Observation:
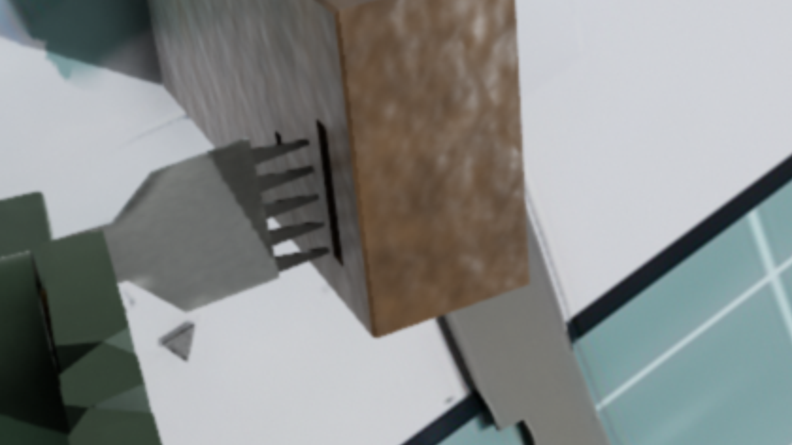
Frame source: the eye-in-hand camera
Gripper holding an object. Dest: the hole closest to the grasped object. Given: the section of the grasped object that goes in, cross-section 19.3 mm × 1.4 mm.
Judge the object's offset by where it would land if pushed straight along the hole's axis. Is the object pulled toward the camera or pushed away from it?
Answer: pushed
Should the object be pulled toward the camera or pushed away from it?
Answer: pulled
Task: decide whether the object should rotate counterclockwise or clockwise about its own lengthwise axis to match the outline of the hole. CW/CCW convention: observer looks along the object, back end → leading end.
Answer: clockwise
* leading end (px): (319,195)
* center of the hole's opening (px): (330,194)
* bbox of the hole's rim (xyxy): [315, 117, 343, 267]
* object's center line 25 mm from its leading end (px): (139,249)
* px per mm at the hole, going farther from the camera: 2.2
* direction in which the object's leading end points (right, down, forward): [0.90, -0.27, 0.35]
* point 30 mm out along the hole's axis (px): (108,263)
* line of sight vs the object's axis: 72°
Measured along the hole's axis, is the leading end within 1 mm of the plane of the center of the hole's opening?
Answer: yes
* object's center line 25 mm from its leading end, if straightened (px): (139,251)
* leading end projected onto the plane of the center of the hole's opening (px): (323,194)
